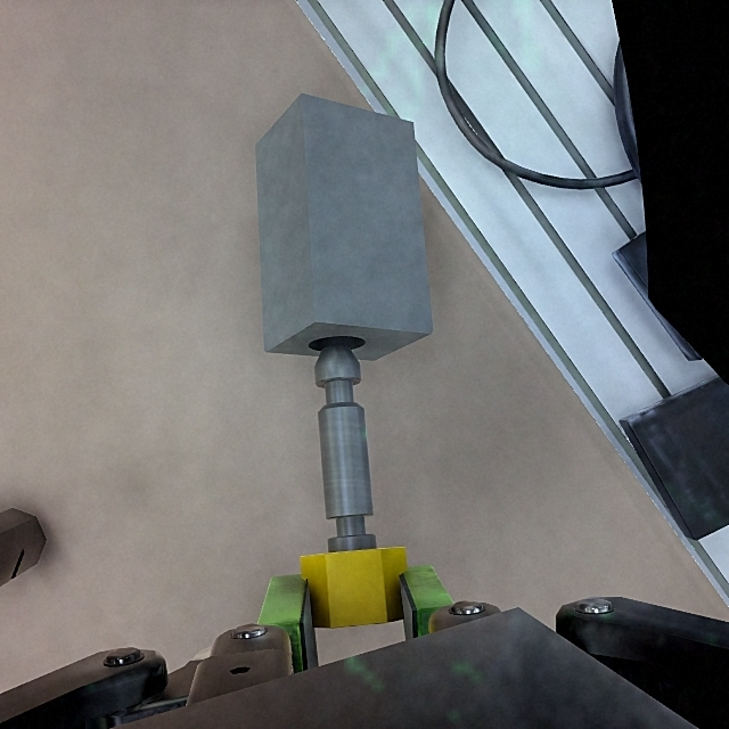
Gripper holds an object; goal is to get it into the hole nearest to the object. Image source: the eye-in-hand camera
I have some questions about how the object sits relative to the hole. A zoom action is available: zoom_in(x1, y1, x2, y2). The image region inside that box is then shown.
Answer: zoom_in(240, 290, 480, 530)
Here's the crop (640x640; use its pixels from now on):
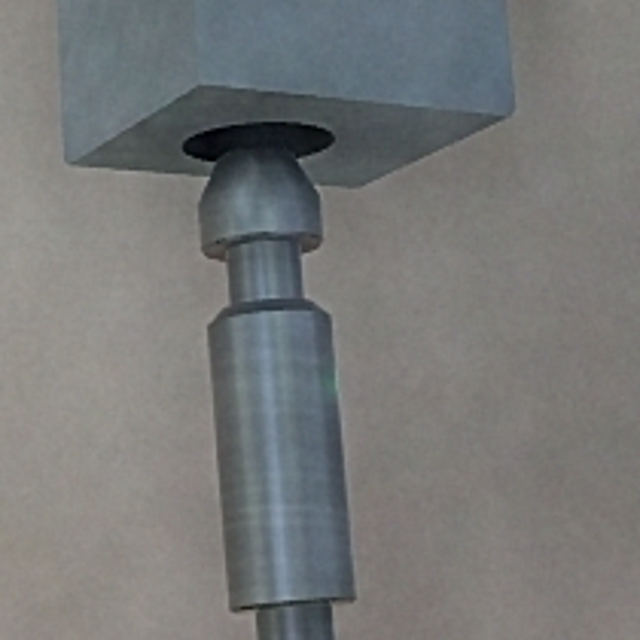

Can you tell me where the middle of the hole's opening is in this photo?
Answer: (258, 143)

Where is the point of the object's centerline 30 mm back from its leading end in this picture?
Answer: (286, 527)

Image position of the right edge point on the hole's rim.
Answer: (335, 138)

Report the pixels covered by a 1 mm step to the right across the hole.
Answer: 12.2

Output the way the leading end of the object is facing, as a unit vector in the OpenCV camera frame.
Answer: [-0.09, -0.97, 0.23]

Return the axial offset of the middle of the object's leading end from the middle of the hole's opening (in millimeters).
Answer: 1.6 mm

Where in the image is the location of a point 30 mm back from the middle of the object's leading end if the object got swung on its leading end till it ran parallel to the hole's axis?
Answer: (278, 527)

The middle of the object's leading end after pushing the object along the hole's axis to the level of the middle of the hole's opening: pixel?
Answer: (253, 135)

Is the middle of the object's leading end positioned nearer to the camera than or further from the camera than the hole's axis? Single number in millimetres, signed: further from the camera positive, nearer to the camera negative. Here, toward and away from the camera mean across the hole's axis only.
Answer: -2.5

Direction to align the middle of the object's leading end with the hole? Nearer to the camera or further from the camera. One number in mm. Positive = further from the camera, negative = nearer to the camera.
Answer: 2.5

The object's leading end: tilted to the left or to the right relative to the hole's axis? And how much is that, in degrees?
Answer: left, 1°
